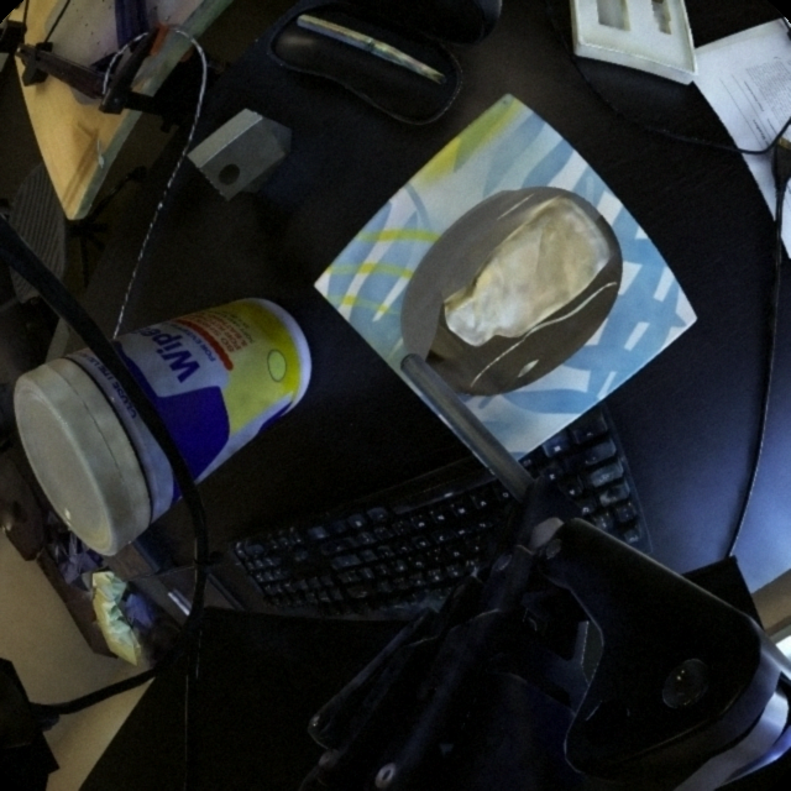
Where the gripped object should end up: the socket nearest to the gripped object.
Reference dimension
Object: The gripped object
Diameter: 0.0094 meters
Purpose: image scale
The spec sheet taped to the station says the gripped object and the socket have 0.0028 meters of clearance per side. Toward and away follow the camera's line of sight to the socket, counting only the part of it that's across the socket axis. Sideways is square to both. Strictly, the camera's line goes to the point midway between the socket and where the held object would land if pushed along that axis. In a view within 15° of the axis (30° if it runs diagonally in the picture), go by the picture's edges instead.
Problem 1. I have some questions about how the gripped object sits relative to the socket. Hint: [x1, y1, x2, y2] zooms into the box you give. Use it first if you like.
[150, 100, 480, 430]
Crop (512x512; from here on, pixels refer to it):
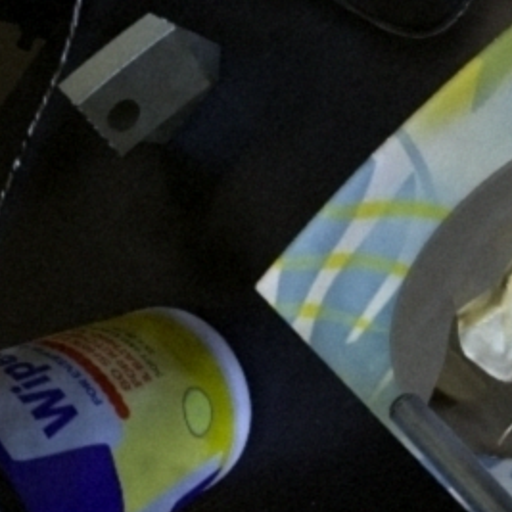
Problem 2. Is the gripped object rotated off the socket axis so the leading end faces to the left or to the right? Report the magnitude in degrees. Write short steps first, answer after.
Leading end at (397, 400)
30 mm back along its center line: (478, 488)
If it were straight, that would be at (479, 487)
The difference has a component of 0.8 px to the left
At about 4.23 px/mm, that's 0.8 / 4.23 = 0.2 mm
Its tail end leans asin(0.2 / 30) = 0° that way
Final answer: 0 degrees
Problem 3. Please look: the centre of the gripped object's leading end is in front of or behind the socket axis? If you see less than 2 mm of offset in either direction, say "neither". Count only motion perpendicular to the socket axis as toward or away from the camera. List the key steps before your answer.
Leading end at (397, 400), socket at (123, 115)
Gap along the axis ≈ 174.3 mm
Pushed straight in, it lands at (124, 124)
Its miss has a component of 6.2 px away from the viewer
Scale that way ≈ 1.9 px/mm
Offset = 6.2 / 1.9 = 3.3 mm
Final answer: Behind
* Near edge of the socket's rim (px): (113, 105)
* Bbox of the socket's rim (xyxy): [107, 99, 140, 131]
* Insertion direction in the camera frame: [-0.64, -0.71, 0.30]
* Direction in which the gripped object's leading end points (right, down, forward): [-0.62, -0.71, 0.32]
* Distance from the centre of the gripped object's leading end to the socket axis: 4.0 mm
